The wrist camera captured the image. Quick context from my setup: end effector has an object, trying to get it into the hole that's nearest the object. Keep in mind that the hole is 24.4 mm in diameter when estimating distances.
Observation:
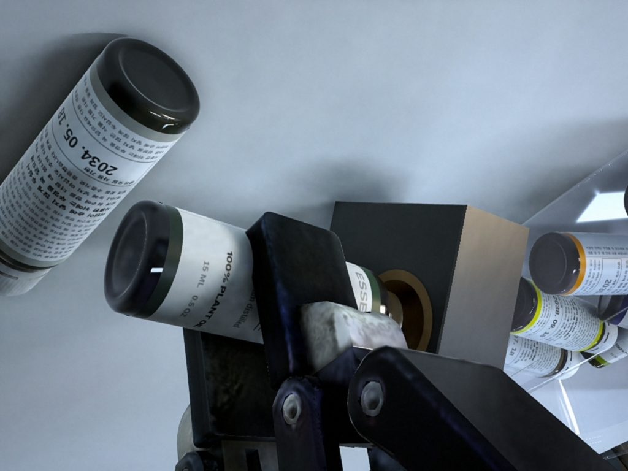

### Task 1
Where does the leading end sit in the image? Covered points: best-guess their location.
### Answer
(380, 321)
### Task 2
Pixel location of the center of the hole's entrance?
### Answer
(389, 324)
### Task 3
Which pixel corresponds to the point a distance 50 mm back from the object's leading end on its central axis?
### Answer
(212, 276)
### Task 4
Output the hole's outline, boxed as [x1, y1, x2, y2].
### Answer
[359, 279, 423, 369]
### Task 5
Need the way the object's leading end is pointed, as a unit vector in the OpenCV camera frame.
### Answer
[0.78, 0.27, 0.56]
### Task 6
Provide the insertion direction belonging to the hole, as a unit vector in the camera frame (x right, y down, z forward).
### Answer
[0.78, 0.21, 0.59]
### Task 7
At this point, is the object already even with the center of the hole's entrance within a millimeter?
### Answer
no
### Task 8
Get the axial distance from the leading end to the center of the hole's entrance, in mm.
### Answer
7.6 mm
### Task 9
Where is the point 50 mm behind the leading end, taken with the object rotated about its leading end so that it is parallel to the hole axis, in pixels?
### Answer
(213, 289)
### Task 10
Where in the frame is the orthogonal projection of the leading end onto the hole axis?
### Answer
(369, 320)
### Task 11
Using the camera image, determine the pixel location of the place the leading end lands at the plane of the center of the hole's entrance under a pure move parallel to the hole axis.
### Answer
(401, 324)
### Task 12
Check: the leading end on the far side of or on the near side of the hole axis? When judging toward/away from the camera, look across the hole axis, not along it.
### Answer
near side
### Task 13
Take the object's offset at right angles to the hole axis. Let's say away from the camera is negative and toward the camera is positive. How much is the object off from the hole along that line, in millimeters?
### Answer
+4.3 mm
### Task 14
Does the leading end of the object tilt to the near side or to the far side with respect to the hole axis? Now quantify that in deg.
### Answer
near side, 2 deg
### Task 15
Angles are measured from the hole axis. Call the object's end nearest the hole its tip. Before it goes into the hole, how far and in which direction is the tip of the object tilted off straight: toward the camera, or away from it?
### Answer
2° toward the camera
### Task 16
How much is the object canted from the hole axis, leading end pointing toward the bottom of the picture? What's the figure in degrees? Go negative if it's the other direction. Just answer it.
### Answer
+3
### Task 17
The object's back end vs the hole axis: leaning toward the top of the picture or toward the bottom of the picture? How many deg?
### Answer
up, 3 deg
